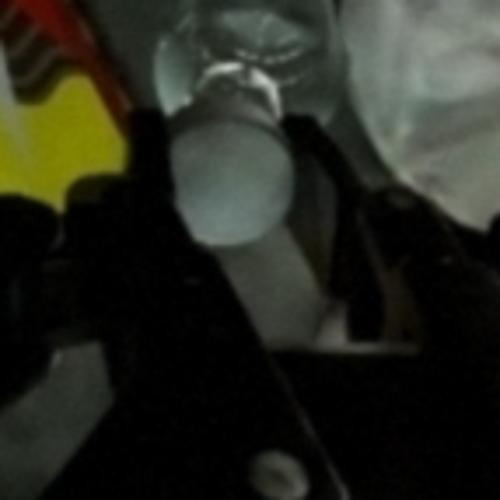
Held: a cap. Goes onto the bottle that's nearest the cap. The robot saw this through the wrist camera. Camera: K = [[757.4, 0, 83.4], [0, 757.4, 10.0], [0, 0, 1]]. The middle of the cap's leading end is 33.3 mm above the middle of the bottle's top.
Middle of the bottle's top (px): (231, 114)
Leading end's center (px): (217, 158)
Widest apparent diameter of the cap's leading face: 136 px
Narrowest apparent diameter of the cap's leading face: 122 px
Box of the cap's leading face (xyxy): [149, 94, 284, 218]
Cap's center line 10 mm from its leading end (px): (225, 179)
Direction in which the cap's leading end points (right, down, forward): [-0.01, -0.26, 0.96]
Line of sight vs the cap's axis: 28 degrees
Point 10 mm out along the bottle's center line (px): (227, 125)
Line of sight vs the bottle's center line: 17 degrees
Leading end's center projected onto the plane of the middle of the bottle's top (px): (232, 115)

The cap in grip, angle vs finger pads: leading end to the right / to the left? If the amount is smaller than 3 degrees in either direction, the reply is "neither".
neither

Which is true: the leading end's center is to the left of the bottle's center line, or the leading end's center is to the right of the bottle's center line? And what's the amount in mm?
Right, 0.4 mm

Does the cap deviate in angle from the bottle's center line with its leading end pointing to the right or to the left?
Left

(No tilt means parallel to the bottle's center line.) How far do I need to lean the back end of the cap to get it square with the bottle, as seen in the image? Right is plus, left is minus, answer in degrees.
-18°
